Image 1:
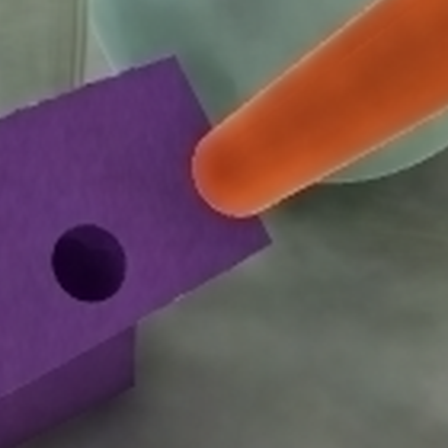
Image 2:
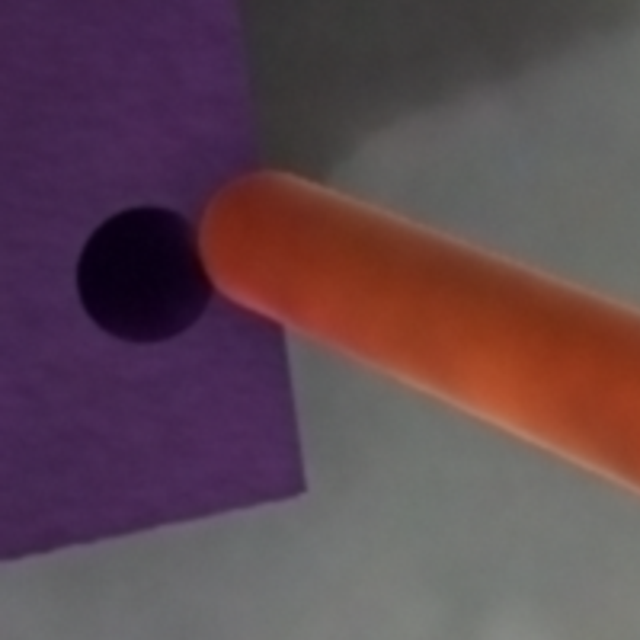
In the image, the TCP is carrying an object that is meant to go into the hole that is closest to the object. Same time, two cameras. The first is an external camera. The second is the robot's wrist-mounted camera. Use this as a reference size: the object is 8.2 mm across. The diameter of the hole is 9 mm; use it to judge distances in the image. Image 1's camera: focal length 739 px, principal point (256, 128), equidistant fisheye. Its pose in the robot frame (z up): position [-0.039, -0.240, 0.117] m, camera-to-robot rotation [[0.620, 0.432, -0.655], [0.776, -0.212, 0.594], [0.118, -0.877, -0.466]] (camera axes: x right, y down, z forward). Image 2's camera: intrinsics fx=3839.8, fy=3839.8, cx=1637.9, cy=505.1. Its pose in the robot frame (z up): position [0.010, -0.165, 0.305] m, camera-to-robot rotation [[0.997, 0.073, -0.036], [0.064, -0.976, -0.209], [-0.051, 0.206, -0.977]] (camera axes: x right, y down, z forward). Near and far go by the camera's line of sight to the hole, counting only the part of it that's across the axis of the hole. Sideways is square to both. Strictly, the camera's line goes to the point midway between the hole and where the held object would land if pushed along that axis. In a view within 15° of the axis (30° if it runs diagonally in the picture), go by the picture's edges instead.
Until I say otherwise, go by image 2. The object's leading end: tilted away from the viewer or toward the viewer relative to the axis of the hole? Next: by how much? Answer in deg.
Away, 1°
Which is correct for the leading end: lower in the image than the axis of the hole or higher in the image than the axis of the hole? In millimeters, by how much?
Higher, 4.8 mm
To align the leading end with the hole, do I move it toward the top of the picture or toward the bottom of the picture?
Down
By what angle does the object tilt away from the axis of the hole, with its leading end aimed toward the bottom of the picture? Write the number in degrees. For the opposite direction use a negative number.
-1
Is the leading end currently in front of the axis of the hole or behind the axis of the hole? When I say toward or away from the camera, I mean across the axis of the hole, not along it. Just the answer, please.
In front
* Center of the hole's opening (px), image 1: (90, 263)
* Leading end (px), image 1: (232, 173)
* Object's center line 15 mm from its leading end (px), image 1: (330, 109)
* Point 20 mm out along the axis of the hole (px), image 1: (161, 223)
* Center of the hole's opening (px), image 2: (147, 275)
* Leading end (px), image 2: (265, 238)
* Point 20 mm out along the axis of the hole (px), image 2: (267, 326)
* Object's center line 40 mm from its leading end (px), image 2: (545, 359)
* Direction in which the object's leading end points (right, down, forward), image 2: [-0.63, -0.21, 0.75]
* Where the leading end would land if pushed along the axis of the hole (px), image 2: (116, 182)
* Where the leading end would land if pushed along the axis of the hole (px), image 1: (130, 232)
